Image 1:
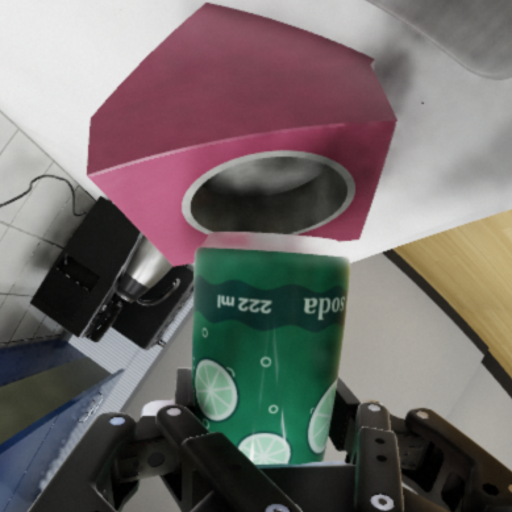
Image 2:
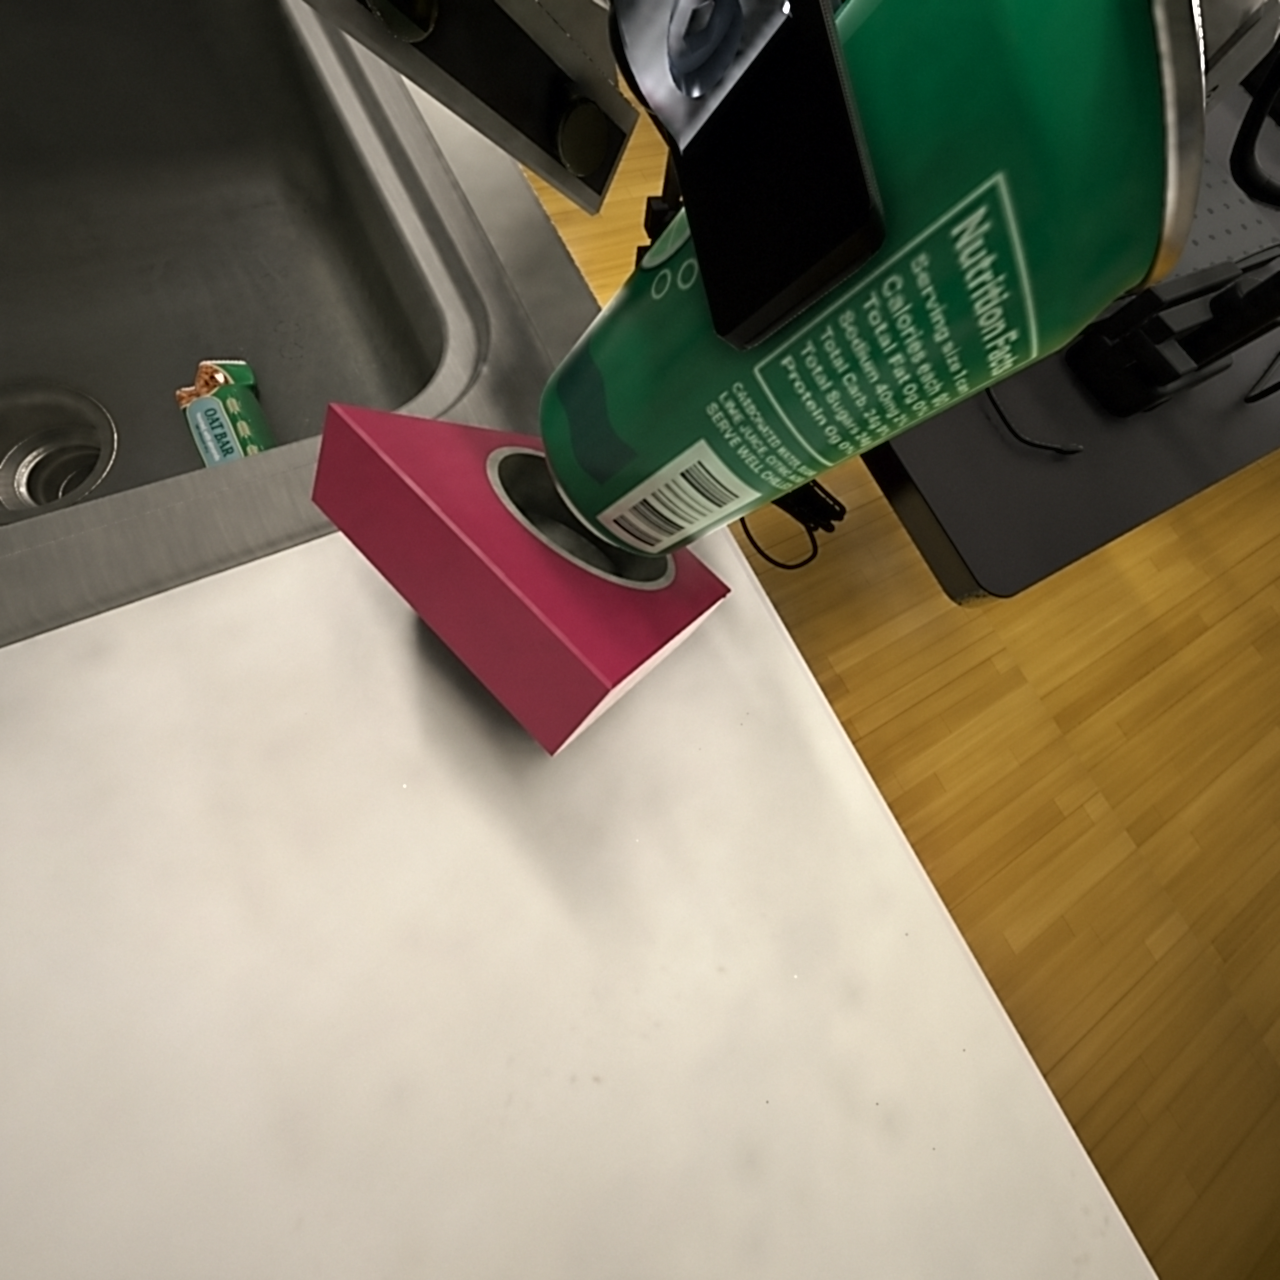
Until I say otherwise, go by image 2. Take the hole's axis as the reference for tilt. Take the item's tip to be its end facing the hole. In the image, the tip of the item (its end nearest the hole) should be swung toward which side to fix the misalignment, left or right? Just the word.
right
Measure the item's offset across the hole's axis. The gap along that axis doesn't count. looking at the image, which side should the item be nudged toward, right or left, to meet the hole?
right
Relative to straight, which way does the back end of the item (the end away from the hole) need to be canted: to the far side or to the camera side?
Far side
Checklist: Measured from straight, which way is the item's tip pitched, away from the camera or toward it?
The tip is pitched 21° away from the camera.
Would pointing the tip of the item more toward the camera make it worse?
No
